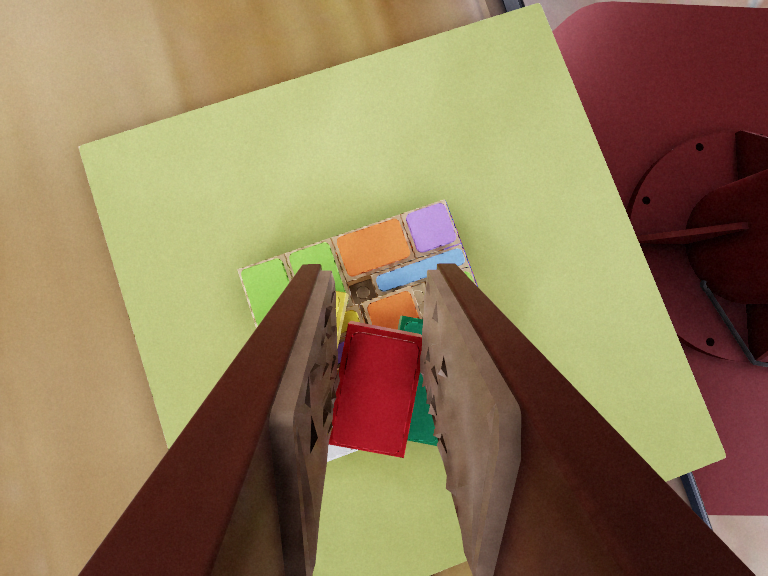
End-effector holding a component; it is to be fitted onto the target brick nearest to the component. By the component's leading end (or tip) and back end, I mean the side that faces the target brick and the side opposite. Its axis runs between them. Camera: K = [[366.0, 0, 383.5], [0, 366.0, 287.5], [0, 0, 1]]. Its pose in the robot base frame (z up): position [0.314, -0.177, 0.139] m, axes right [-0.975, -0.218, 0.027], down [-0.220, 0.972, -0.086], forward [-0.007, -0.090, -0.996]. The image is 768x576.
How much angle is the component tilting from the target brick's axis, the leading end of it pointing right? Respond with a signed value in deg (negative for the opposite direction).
-1
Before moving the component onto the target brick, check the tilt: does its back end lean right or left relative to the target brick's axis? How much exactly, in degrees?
Right, 1°
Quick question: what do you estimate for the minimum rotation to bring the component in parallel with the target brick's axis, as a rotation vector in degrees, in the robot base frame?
[3, 1, 0]
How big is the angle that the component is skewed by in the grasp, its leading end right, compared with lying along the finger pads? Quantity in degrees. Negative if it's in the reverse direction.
+1
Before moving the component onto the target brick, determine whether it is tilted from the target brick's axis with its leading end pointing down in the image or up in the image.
Up
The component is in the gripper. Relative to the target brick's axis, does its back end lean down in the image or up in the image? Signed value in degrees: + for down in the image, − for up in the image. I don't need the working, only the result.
+3
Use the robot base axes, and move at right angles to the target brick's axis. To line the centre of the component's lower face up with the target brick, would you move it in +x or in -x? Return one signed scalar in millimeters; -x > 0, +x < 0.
+12
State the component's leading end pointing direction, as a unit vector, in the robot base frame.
[0.02, -0.05, -1.00]
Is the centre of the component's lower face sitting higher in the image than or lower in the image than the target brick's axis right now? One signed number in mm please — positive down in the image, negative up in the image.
-3
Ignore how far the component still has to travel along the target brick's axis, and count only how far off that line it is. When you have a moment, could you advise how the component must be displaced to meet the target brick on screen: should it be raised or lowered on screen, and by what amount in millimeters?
Lowered, 3 mm
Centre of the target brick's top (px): x=421, y=381
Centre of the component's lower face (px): x=375, y=380
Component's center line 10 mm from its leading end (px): x=375, y=391
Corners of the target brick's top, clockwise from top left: x=405, y=319, x=457, y=329, x=437, y=444, x=384, y=434
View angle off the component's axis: 12°
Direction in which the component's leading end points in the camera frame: [-0.04, 0.03, 1.00]
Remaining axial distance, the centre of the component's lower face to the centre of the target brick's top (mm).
Hard to tell when looking along the axis: probably 11 to 22 mm. A look from the side would help.
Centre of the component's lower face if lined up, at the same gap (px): x=429, y=391
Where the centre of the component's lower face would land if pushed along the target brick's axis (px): x=375, y=371
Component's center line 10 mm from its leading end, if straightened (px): x=375, y=388
